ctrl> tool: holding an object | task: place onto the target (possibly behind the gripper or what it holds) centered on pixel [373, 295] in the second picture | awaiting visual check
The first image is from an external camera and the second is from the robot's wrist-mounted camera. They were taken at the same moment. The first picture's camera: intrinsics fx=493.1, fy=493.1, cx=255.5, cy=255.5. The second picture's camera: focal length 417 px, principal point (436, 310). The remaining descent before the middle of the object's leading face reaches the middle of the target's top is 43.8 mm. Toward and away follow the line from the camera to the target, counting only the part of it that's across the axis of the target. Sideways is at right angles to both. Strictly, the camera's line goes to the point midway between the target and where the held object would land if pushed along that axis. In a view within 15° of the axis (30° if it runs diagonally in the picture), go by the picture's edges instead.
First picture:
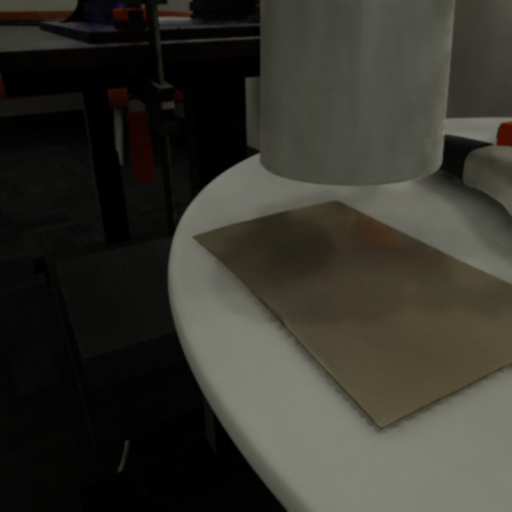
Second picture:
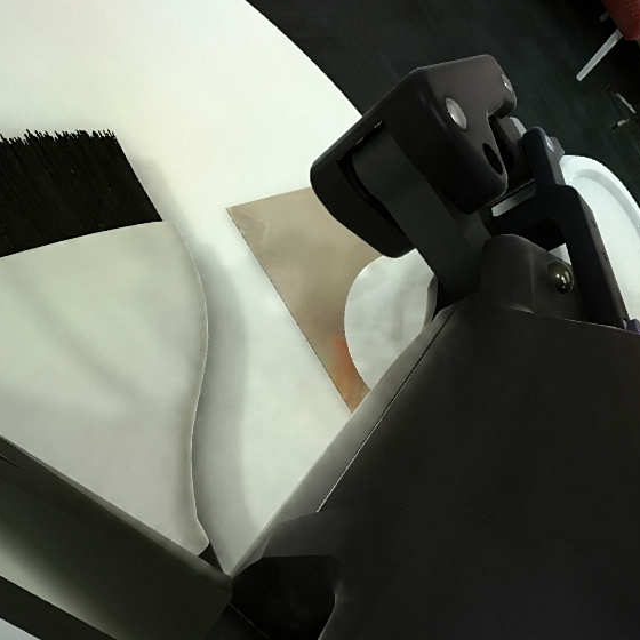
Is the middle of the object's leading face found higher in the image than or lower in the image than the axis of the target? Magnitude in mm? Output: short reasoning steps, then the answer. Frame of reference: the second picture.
Leading end at (416, 331), target at (373, 295)
Gap along the axis ≈ 43.8 mm
Pushed straight on, it lands at (377, 350)
Its miss has a component of 49.6 px toward the bottom of the picture
Scale that way ≈ 1.52 px/mm
Offset = 49.6 / 1.52 = 32.6 mm
Answer: Lower, 32.6 mm
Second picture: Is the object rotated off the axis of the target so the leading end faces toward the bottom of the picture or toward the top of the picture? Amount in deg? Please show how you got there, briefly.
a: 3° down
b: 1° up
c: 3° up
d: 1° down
Leading end at (416, 331)
50 mm back along its center line: (478, 308)
If it were straight, that would be at (476, 303)
The difference has a component of 5.7 px toward the bottom of the picture
At about 2.08 px/mm, that's 5.7 / 2.08 = 2.7 mm
Its tail end leans asin(2.7 / 50) = 3° that way, so its leading end points toward the top of the picture
Answer: c
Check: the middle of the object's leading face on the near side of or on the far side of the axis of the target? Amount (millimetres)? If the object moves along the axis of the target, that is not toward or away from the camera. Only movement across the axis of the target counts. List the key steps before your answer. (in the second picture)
The second picture: leading end at (416, 331), target at (373, 295)
The first picture: leading end at (347, 162), target at (351, 271)
Let g be the gap along the axis, d the offset away from the second picture's camera, and s the offset downward in the second picture
s ≈ 32.6 mm
In the second picture it looks 8.4 mm out along the axis: 0.6 g + 0.8 d - 0.08 s = 8.4
In the first picture it looks 56.2 mm out along the axis: 0.88 g - 0.32 d + 0.36 s = 56.2
Solving: g = 43.6 mm, d = -19.0 mm
Answer: Near side, 19.0 mm
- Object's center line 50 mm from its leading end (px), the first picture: (352, 58)
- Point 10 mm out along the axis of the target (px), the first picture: (353, 253)
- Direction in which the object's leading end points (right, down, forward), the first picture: [0.03, 0.91, 0.41]
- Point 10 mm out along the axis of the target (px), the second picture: (380, 290)
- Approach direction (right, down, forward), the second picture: [-0.61, 0.31, 0.73]
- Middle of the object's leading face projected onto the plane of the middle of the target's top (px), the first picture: (341, 238)
